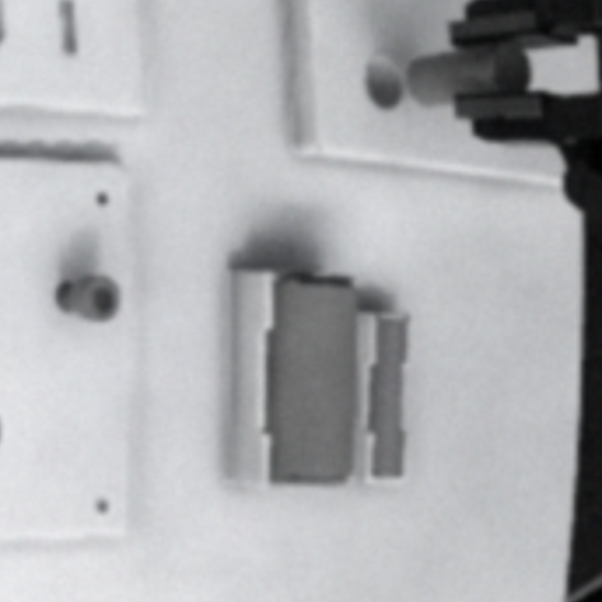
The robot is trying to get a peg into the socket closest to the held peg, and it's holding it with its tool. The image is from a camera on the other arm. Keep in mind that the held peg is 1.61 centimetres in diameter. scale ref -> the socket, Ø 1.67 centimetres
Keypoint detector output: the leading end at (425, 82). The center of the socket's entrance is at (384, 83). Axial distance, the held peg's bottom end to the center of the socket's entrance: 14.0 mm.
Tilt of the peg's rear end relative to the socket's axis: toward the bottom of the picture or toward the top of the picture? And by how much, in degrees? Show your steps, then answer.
Leading end at (425, 82)
30 mm back along its center line: (476, 73)
If it were straight, that would be at (489, 77)
The difference has a component of 4.1 px toward the top of the picture
At about 3.39 px/mm, that's 4.1 / 3.39 = 1.2 mm
Its rear end leans asin(1.2 / 30) = 2° that way, so its leading end points toward the bottom of the picture
Answer: Up, 2°
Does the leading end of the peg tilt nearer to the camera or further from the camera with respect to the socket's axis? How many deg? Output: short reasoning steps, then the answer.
Leading end at (425, 82)
30 mm back along its center line: (476, 73)
If it were straight, that would be at (489, 77)
The difference has a component of 11.1 px nearer to the camera
At about 2.05 px/mm, that's 11.1 / 2.05 = 5.4 mm
Its rear end leans asin(5.4 / 30) = 10° that way, so its leading end points further from the camera
Answer: Further, 10°
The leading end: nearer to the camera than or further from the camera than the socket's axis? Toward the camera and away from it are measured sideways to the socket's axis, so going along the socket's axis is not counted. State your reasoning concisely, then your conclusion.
Leading end at (425, 82), socket at (384, 83)
Gap along the axis ≈ 14.0 mm
Pushed straight in, it lands at (397, 84)
Its miss has a component of 12.5 px further from the camera
Scale that way ≈ 2.06 px/mm
Offset = 12.5 / 2.06 = 6.1 mm
Answer: Further
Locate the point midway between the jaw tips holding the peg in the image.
(486, 72)
